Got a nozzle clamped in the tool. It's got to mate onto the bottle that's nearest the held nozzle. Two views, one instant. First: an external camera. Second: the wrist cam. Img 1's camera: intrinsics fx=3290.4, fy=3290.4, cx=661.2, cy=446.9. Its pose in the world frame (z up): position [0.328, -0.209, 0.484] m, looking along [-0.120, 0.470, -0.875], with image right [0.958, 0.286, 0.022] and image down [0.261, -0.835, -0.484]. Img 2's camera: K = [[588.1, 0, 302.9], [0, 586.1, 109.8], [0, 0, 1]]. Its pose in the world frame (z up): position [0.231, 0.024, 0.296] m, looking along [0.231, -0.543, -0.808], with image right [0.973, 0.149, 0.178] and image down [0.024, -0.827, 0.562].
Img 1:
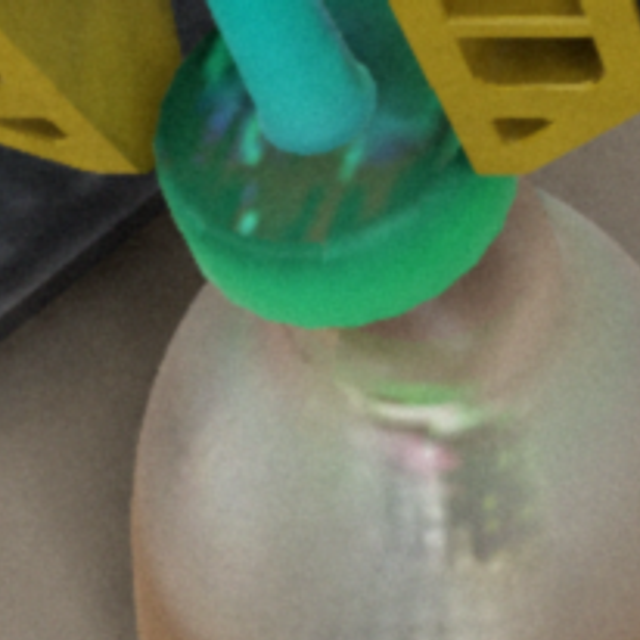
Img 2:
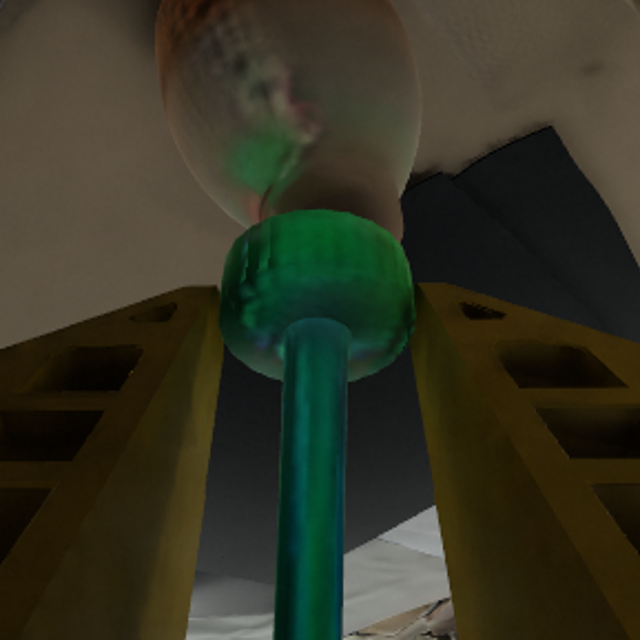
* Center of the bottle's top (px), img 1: (417, 230)
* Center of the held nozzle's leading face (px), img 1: (352, 185)
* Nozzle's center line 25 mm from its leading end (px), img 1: (280, 22)
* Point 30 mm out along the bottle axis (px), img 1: (402, 40)
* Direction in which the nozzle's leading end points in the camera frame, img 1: [0.16, 0.49, 0.86]
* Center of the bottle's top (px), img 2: (340, 242)
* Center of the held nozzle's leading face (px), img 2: (316, 271)
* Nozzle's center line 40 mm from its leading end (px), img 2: (318, 543)
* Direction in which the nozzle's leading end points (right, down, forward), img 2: [0.01, -0.58, 0.82]
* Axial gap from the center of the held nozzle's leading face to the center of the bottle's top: 0.61 cm
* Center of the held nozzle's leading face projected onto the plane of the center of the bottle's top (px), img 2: (309, 245)
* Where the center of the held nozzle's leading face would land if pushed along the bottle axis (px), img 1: (356, 221)

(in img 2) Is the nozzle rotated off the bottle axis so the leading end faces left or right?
Right

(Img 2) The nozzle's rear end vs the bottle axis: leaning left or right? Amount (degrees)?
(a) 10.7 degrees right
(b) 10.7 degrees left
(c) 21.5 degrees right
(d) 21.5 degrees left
b

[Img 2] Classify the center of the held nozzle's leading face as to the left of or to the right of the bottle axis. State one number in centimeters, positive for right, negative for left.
-0.57

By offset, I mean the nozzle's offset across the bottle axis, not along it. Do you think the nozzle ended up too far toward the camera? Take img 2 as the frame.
Yes

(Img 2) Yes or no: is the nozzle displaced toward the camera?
Yes

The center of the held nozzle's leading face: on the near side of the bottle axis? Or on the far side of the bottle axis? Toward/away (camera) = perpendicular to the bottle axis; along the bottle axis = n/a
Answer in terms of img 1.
Far side

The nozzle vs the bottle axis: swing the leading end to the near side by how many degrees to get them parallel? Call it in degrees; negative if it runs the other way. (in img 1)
-2.2

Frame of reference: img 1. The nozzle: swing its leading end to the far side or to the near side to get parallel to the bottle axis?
Far side

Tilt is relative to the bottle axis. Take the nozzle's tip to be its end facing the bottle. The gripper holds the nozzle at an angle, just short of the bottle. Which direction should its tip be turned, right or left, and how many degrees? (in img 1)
Left, 10.6 degrees
